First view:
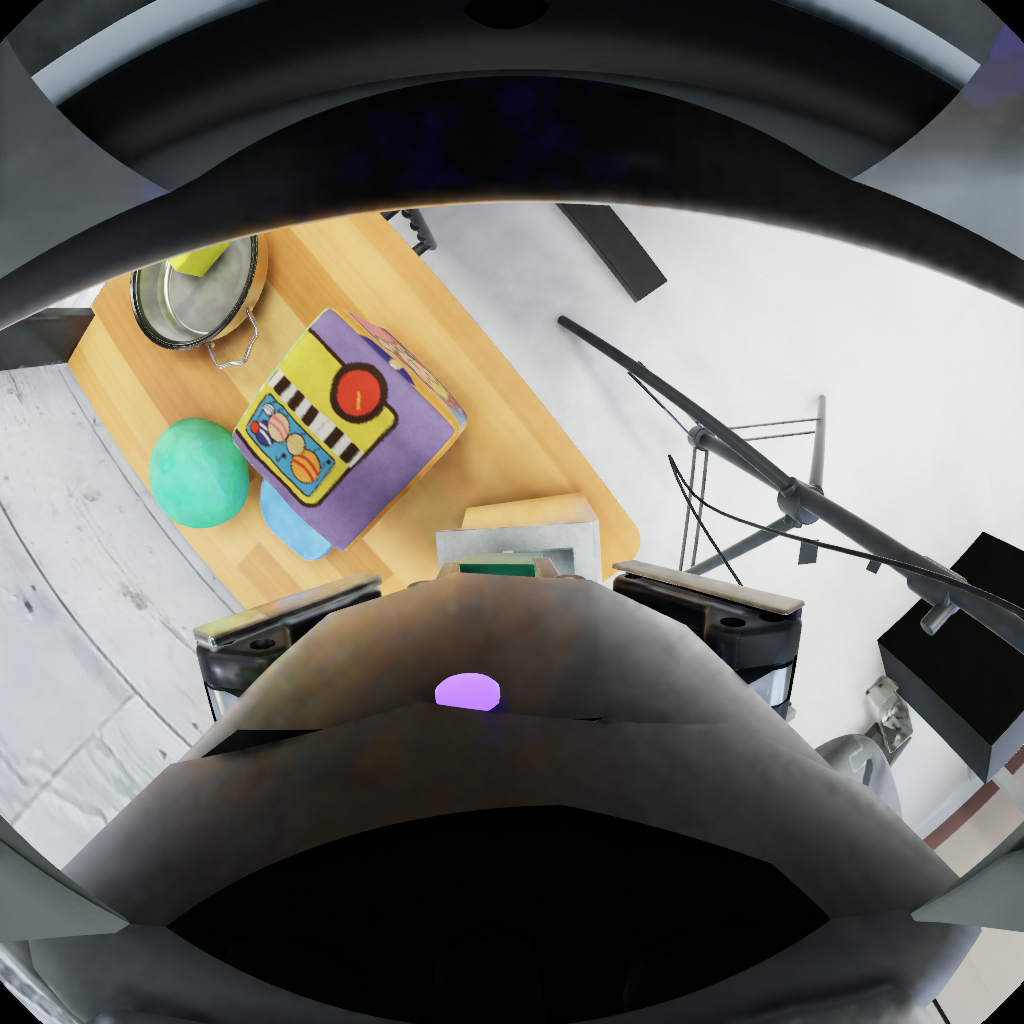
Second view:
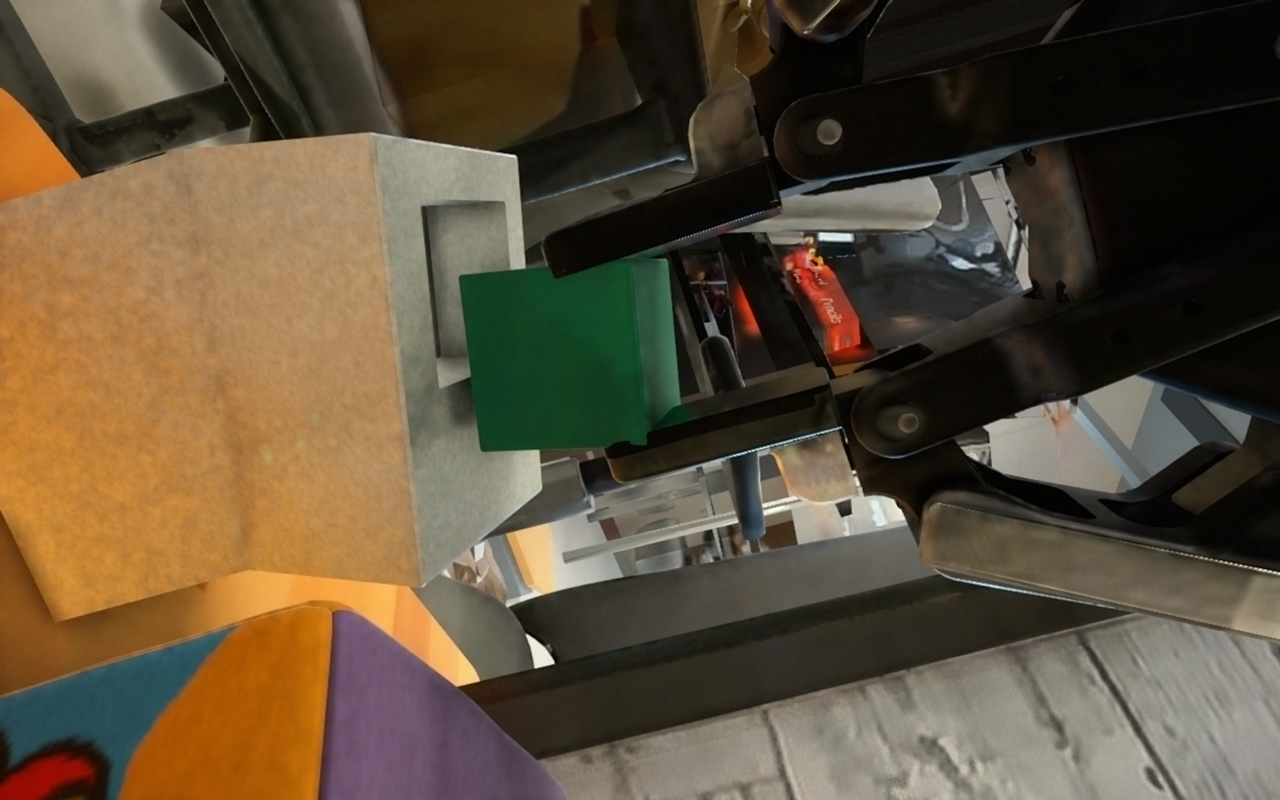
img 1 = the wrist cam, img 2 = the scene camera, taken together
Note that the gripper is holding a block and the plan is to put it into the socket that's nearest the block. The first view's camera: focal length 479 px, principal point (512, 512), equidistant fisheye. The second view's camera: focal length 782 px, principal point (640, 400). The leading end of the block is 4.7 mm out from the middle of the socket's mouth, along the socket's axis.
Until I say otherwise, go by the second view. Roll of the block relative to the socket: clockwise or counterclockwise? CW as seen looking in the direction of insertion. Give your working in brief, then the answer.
Across its leading end, its midline runs from (493, 273) to (512, 435)
Matched to the socket, that would run from (491, 273) to (514, 434)
So it's rolled about 3° clockwise
Answer: clockwise
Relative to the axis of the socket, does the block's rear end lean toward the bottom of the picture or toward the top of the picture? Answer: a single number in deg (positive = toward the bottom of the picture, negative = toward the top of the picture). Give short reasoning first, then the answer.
Leading end at (503, 355)
20 mm back along its center line: (608, 347)
If it were straight, that would be at (606, 356)
The difference has a component of 8.4 px toward the top of the picture
At about 5.69 px/mm, that's 8.4 / 5.69 = 1.5 mm
Its rear end leans asin(1.5 / 20) = 4° that way, so its leading end points toward the bottom of the picture
Answer: -4
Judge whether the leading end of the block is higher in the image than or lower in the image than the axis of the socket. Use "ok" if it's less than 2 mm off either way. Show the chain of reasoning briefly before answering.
Leading end at (503, 355), socket at (474, 287)
Gap along the axis ≈ 4.7 mm
Pushed straight in, it lands at (480, 355)
Its miss has a component of 67.5 px toward the bottom of the picture
Scale that way ≈ 5.5 px/mm
Offset = 67.5 / 5.5 = 12.3 mm
Answer: lower
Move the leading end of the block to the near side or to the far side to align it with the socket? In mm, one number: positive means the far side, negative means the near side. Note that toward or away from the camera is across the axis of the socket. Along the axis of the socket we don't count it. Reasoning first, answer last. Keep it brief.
The second view: leading end at (503, 355), socket at (474, 287)
The first view: leading end at (509, 586), socket at (539, 584)
Let g be the gap along the axis, d the offset away from the second view's camera, and s the offset downward in the second view
s ≈ 12.3 mm
In the second view it looks 4.5 mm out along the axis: 0.88 g + 0.48 d - 0.02 s = 4.5
In the first view it looks -7.7 mm across the axis (down is positive): 0.71 d - 0.7 s = -7.7
Solving: g = 4.7 mm, d = 1.3 mm
Answer: -1.3
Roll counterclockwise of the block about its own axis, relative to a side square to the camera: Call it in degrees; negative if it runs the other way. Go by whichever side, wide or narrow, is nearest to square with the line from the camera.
4
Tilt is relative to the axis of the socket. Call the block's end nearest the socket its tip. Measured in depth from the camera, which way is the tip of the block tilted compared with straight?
Toward the camera
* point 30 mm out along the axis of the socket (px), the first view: (524, 597)
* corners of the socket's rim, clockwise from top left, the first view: (502, 551), (573, 547), (577, 617), (507, 619)
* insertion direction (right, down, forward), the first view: [0.24, -0.01, 0.97]
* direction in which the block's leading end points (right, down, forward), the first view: [0.17, -0.07, 0.98]
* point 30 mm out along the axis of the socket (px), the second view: (632, 284)
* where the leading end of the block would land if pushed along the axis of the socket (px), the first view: (511, 584)
